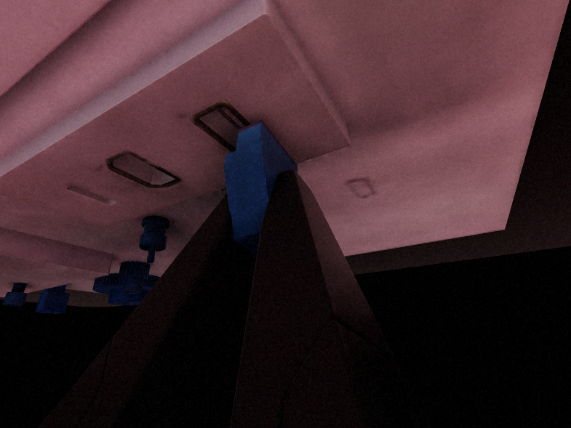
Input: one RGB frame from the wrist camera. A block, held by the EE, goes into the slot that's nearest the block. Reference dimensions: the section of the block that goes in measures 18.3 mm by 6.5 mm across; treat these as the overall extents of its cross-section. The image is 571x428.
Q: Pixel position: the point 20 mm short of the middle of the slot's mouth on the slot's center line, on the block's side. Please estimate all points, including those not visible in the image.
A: [234, 200]
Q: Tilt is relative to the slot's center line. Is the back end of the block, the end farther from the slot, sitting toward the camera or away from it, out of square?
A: Toward the camera
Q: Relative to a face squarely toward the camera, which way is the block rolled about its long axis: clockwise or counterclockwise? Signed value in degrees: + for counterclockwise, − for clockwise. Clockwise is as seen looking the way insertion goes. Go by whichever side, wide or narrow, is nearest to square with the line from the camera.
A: +32
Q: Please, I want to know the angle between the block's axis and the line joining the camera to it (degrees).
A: 46
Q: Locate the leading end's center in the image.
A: [269, 148]
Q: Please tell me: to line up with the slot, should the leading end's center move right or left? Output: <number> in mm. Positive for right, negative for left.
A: -9.2
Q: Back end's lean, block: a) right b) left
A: b
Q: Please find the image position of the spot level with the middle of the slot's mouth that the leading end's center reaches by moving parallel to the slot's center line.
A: [268, 125]
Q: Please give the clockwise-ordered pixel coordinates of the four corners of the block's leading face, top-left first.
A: [238, 129], [261, 119], [297, 165], [276, 172]
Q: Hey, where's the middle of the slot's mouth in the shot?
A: [234, 133]
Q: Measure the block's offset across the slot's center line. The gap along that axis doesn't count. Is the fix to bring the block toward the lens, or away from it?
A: Away from the lens, 3.4 mm.
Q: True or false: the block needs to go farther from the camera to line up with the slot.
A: True
